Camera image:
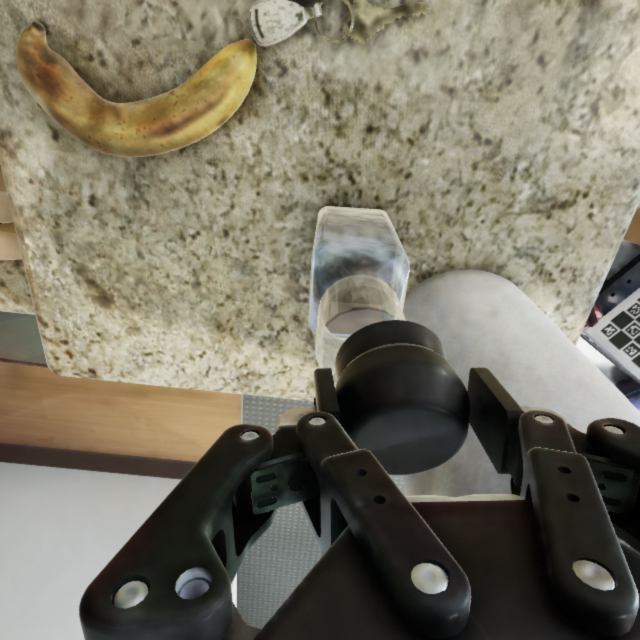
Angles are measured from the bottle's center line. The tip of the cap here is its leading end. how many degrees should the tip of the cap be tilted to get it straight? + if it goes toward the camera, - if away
-11.1°

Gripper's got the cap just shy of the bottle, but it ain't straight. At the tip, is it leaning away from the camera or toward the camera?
Toward

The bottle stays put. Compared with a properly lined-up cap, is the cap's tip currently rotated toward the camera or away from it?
The tip is rotated 11.1° toward the camera.

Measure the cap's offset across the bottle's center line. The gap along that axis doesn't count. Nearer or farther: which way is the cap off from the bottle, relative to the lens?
Farther

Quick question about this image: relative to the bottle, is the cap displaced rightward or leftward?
It's displaced rightward.

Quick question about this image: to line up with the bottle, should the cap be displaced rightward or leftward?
It should be displaced leftward.

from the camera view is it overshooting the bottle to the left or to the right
to the right
